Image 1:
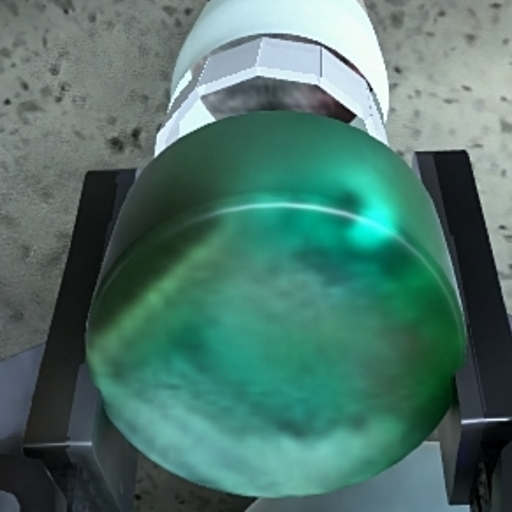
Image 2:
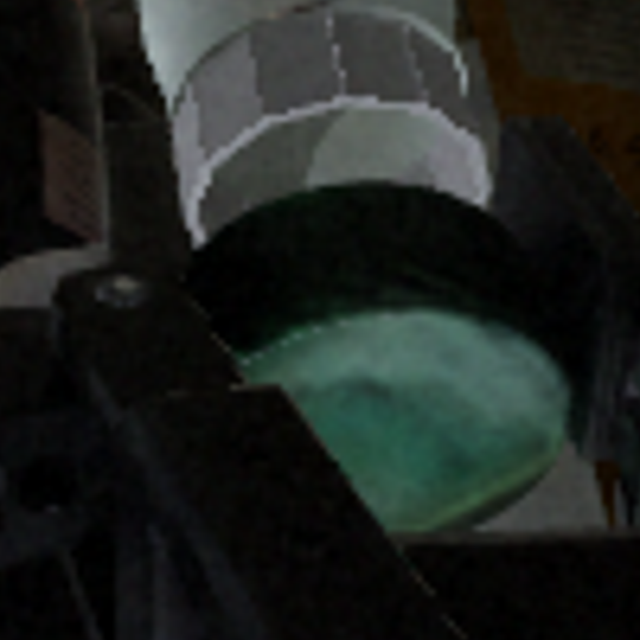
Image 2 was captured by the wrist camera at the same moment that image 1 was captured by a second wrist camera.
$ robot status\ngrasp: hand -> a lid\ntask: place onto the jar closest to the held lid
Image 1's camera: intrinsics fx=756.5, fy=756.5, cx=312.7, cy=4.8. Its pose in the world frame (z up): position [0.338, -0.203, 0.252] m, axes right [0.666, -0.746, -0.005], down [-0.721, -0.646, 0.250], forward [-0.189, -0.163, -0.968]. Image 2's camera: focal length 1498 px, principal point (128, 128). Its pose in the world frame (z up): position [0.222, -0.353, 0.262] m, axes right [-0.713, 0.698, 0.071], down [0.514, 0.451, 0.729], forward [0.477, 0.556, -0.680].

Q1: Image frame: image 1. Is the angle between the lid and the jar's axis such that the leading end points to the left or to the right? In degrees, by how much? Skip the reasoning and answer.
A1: Left, 2°

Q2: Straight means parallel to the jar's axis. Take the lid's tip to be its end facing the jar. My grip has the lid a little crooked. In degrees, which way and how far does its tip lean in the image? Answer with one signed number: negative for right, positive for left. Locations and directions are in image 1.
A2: 2°

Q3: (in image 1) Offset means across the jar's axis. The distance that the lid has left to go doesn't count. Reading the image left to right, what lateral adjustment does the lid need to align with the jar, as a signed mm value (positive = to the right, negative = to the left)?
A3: -2.2 mm

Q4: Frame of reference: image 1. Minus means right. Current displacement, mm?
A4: -2.2 mm

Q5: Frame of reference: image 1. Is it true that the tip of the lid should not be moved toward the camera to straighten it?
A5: Yes

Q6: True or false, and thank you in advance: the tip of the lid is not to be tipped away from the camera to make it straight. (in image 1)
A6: False

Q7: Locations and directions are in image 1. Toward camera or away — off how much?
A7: 0.9 mm away from the camera.

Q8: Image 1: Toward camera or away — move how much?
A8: 0.9 mm toward the camera.
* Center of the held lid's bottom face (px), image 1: (280, 255)
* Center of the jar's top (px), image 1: (271, 182)
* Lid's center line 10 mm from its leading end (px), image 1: (278, 312)
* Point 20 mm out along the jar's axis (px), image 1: (261, 259)
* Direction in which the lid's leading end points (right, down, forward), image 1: [-0.02, -0.36, 0.93]
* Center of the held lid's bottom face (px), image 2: (346, 318)
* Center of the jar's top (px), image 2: (337, 203)
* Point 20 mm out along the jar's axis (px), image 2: (368, 343)
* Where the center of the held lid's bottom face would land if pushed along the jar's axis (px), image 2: (321, 197)
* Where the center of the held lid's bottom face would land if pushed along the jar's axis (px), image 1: (285, 188)

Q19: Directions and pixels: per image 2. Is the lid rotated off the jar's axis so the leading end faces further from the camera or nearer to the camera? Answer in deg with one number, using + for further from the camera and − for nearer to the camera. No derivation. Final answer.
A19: +7

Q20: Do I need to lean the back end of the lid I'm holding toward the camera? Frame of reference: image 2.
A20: No.
